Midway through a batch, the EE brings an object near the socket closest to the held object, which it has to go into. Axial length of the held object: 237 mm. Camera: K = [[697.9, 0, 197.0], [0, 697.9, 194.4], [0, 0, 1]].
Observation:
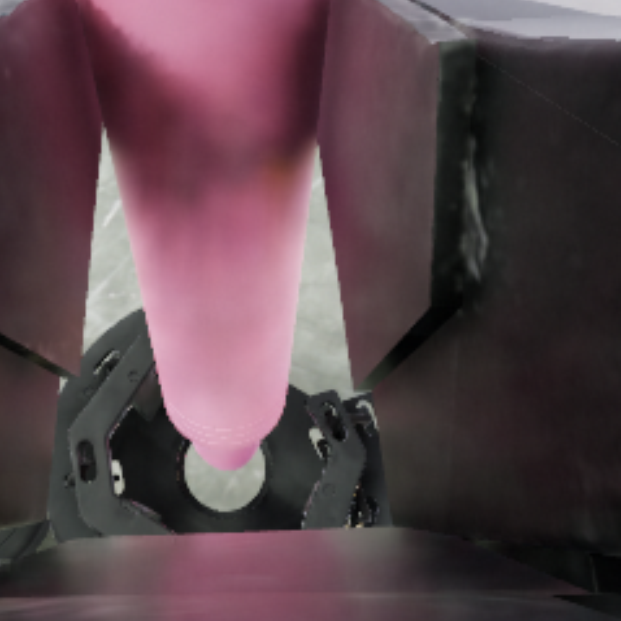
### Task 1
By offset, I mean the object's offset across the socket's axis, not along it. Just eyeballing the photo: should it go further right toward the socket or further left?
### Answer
It should go further left.

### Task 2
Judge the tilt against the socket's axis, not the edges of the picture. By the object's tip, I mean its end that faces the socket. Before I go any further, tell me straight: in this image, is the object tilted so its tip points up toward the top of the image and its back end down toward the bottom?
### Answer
No

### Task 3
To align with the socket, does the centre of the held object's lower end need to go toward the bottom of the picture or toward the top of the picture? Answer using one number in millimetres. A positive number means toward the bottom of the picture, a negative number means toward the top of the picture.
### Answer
2.8

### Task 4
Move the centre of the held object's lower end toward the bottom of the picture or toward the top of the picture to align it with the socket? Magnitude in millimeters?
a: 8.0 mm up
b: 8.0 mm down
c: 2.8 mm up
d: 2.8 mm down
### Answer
d
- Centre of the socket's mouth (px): (223, 466)
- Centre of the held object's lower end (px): (227, 444)
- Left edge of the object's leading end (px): (199, 445)
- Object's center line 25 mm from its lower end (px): (225, 409)
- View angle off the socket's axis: 7°
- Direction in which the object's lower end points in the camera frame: [0.05, 0.66, 0.75]
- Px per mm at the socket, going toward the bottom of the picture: 3.2
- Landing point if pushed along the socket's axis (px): (228, 457)
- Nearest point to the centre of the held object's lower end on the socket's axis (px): (221, 454)
